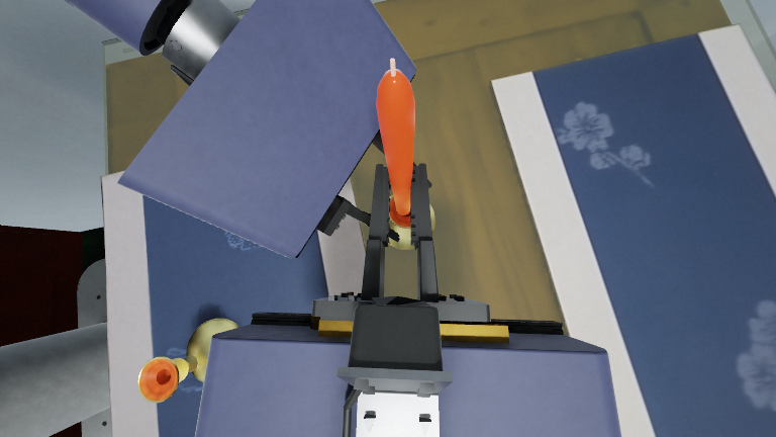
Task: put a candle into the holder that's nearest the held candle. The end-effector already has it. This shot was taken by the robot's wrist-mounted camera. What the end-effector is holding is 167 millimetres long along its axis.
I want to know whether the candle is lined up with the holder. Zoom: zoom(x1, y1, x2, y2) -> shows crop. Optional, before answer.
zoom(360, 140, 470, 250)
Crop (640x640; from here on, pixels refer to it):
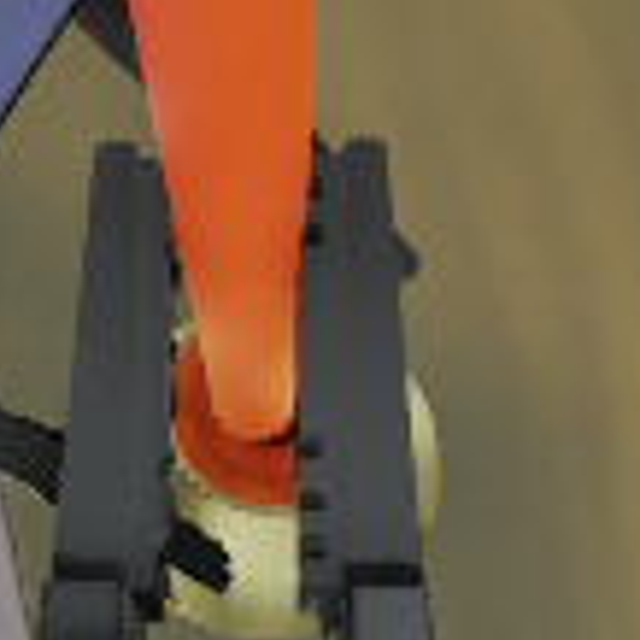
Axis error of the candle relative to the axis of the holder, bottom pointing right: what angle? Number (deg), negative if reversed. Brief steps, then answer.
Bottom at (253, 401)
50 mm back along its center line: (247, 323)
If it were straight, that would be at (256, 314)
The difference has a component of 8.8 px left
At about 8.99 px/mm, that's 8.8 / 8.99 = 1.0 mm
Its top leans asin(1.0 / 50) = 1° that way, so its bottom points right
Answer: 1
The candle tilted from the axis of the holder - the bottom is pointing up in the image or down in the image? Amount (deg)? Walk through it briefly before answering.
Bottom at (253, 401)
50 mm back along its center line: (247, 323)
If it were straight, that would be at (256, 314)
The difference has a component of 8.5 px down in the image
At about 8.74 px/mm, that's 8.5 / 8.74 = 1.0 mm
Its top leans asin(1.0 / 50) = 1° that way, so its bottom points up in the image
Answer: Up, 1 degree
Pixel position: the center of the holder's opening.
(274, 400)
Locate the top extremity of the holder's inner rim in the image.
(272, 300)
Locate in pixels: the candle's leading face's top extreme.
(253, 362)
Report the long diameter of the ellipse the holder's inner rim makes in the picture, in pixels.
205 px
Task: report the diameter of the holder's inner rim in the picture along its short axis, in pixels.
200 px
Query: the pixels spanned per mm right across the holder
6.7
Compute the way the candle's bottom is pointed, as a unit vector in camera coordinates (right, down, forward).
[0.07, 0.14, 0.99]
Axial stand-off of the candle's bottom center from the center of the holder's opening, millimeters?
Can't tell exactly from nearly end-on: about 2 to 26 mm. A look from the side would settle it.
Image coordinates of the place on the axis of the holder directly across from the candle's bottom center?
(275, 388)
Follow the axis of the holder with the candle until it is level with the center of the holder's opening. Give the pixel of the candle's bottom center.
(253, 412)
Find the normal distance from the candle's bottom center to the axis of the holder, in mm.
3.6 mm
